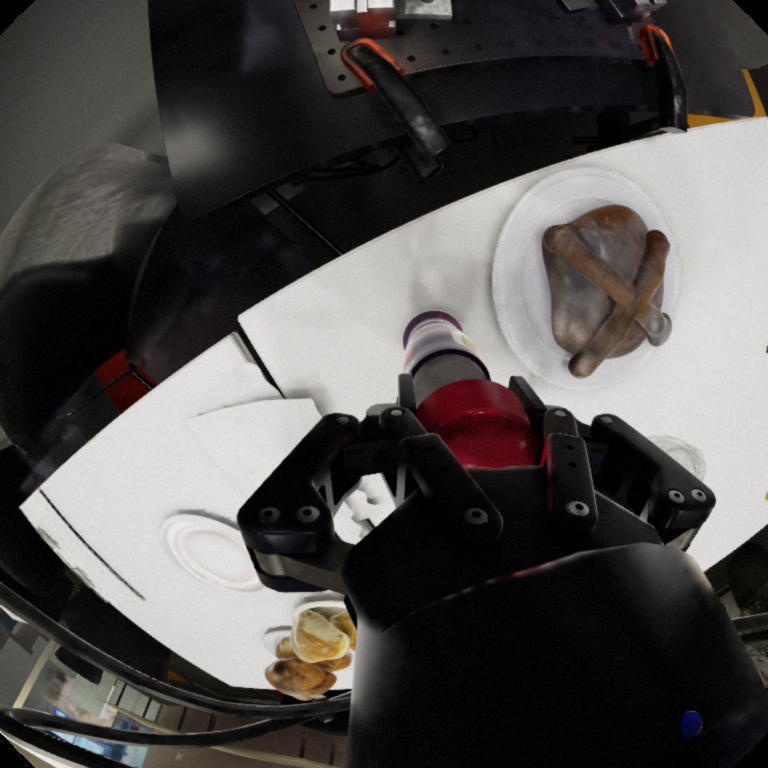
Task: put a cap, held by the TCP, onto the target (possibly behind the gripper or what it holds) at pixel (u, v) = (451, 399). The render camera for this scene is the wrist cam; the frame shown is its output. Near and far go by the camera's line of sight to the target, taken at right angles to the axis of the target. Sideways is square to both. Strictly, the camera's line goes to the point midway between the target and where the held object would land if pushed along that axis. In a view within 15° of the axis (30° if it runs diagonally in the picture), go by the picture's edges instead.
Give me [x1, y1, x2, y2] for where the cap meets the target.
[370, 310, 570, 510]
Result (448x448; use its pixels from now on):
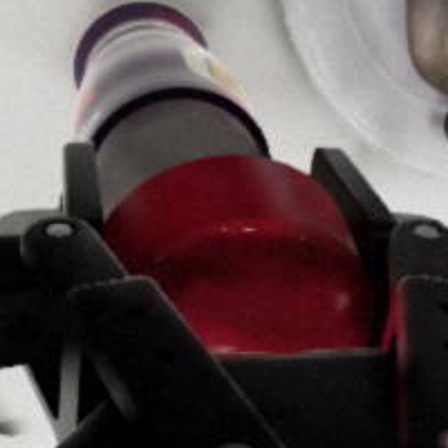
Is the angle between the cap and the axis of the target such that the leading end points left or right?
Right
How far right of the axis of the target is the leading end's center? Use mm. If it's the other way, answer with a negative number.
3.3
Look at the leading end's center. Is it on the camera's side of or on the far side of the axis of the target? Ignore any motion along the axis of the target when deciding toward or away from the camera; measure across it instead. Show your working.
Leading end at x=220, y=267, target at x=183, y=201
Gap along the axis ≈ 34.6 mm
Pushed straight on, it lands at x=194, y=190
Its miss has a component of 6.7 px towards the camera
Scale that way ≈ 3.87 px/mm
Offset = 6.7 / 3.87 = 1.7 mm
Answer: Camera's side
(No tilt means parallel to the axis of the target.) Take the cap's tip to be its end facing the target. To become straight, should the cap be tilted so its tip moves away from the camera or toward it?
It should be tilted so its tip moves away from the camera.
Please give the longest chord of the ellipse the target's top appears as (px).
181 px
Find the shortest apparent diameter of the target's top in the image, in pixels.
159 px
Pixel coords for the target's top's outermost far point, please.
x=206, y=274
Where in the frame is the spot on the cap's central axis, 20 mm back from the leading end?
x=237, y=339
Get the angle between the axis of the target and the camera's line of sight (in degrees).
27 deg
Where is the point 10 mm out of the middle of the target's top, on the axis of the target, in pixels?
x=189, y=221
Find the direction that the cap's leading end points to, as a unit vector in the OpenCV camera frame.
[0.04, -0.52, 0.86]
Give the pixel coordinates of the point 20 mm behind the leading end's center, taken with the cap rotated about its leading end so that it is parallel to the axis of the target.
x=239, y=327
